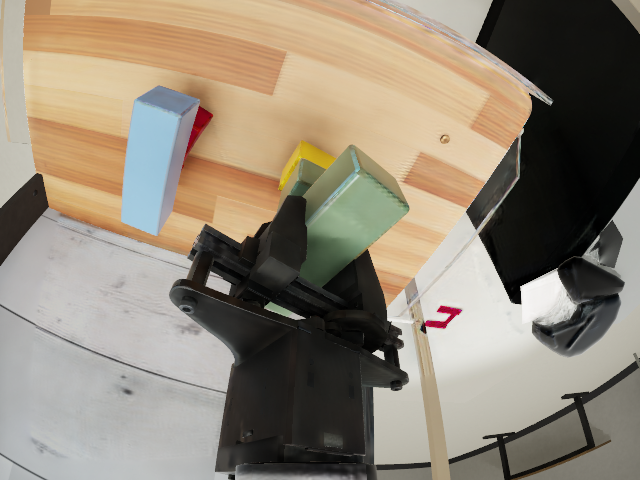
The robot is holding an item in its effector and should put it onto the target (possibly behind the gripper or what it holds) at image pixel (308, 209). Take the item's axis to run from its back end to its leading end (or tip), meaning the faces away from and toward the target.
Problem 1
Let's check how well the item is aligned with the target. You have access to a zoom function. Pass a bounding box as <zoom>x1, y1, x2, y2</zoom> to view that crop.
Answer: <zoom>250, 110, 470, 330</zoom>
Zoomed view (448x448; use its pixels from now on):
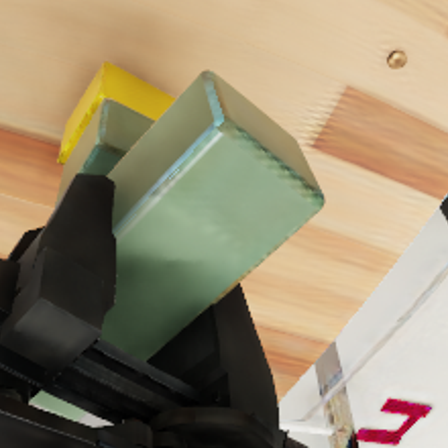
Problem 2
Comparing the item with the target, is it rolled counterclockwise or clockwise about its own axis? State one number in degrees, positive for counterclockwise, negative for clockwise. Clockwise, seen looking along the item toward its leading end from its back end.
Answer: -14
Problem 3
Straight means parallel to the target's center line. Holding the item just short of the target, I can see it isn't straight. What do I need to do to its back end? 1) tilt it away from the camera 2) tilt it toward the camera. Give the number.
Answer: 1
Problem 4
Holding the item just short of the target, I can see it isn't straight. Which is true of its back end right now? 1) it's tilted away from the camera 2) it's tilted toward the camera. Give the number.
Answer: 2
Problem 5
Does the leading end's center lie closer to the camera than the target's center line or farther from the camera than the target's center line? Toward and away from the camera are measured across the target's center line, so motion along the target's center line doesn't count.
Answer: closer
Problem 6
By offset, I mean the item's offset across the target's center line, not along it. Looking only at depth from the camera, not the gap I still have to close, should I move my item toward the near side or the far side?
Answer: Toward the far side.
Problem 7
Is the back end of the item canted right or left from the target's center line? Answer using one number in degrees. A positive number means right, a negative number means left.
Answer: 3
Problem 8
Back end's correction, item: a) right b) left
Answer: b
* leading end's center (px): (133,227)
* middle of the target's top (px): (119,203)
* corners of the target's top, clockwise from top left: (91,142), (191,183), (143,257), (51,222)
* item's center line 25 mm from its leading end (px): (137,292)
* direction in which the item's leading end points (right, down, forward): [-0.04, -0.61, 0.79]
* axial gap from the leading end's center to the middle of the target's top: 17.9 mm
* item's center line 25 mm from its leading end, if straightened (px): (130,297)
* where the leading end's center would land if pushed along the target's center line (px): (135,187)
